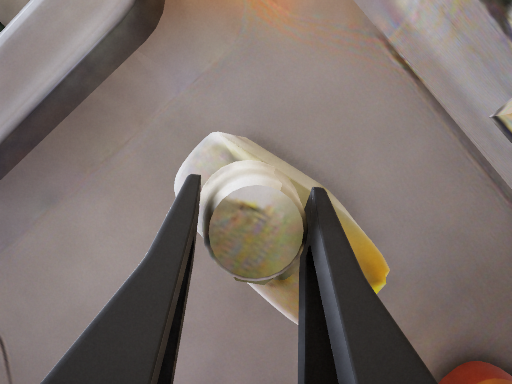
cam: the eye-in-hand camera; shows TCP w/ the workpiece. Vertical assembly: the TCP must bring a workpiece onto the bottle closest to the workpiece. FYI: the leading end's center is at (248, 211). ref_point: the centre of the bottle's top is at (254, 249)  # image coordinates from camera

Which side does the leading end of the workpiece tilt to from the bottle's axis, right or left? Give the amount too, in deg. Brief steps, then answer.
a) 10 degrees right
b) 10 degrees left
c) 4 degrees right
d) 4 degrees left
Leading end at (248, 211)
20 mm back along its center line: (254, 226)
If it were straight, that would be at (240, 220)
The difference has a component of 13.5 px right
At about 3.94 px/mm, that's 13.5 / 3.94 = 3.4 mm
Its rear end leans asin(3.4 / 20) = 10° that way, so its leading end points left
Answer: b

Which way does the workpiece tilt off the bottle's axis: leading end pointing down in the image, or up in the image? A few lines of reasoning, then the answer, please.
Leading end at (248, 211)
20 mm back along its center line: (254, 226)
If it were straight, that would be at (240, 220)
The difference has a component of 5.4 px down in the image
At about 3.93 px/mm, that's 5.4 / 3.93 = 1.4 mm
Its rear end leans asin(1.4 / 20) = 4° that way, so its leading end points up in the image
Answer: Up

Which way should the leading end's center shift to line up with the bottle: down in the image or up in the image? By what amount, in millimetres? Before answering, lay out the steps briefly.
Leading end at (248, 211), bottle at (254, 249)
Gap along the axis ≈ 18.9 mm
Pushed straight on, it lands at (254, 204)
Its miss has a component of 45.1 px up in the image
Scale that way ≈ 3.02 px/mm
Offset = 45.1 / 3.02 = 14.9 mm
Answer: Down, 14.9 mm

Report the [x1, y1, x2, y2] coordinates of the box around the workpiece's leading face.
[196, 159, 299, 261]

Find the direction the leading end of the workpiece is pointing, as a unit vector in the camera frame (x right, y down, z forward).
[-0.09, -0.15, 0.98]

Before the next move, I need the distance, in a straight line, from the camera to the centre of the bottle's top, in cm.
17.1 cm

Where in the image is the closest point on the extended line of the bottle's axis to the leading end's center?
(249, 262)

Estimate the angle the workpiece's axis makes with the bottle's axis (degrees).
11 degrees
